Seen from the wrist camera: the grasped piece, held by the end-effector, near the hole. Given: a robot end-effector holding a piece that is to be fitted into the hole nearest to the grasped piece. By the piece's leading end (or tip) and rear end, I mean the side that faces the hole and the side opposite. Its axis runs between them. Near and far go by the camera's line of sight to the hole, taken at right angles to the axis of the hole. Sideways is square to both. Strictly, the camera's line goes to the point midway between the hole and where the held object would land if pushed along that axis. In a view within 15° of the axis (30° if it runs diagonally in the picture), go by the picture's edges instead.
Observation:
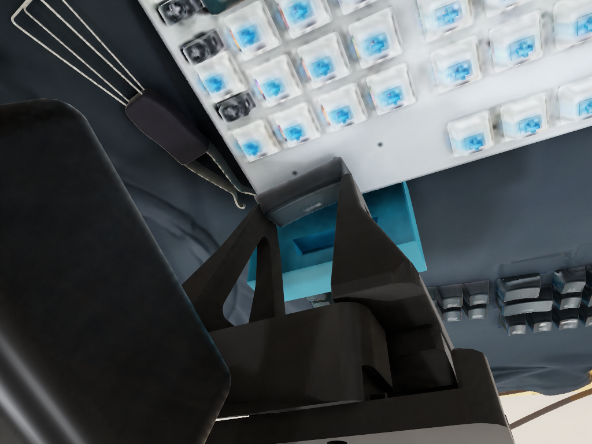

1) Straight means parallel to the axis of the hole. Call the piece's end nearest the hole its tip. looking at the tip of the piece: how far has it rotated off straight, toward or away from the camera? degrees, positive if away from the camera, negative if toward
+10°

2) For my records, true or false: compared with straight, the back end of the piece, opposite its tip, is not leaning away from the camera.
True

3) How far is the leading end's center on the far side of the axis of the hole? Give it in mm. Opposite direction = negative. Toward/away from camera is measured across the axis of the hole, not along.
6

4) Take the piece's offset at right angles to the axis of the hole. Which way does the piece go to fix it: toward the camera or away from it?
Toward the camera, 6 mm.

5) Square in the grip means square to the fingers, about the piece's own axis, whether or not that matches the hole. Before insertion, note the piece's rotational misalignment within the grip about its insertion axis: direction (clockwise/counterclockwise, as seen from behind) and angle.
Counterclockwise, 7°

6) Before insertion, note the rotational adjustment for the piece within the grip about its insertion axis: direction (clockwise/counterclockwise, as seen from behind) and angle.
Clockwise, 7°

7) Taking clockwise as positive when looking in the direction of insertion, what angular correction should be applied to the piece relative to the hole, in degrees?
7°

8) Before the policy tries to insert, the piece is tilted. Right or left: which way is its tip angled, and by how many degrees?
Right, 5 degrees
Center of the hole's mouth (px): x=334, y=237
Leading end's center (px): x=314, y=206
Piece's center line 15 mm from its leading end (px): x=300, y=189
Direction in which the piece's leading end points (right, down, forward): [0.44, 0.45, 0.78]
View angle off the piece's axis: 39°
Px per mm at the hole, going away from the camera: 1.6
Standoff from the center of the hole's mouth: 18 mm
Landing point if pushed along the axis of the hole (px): x=329, y=229
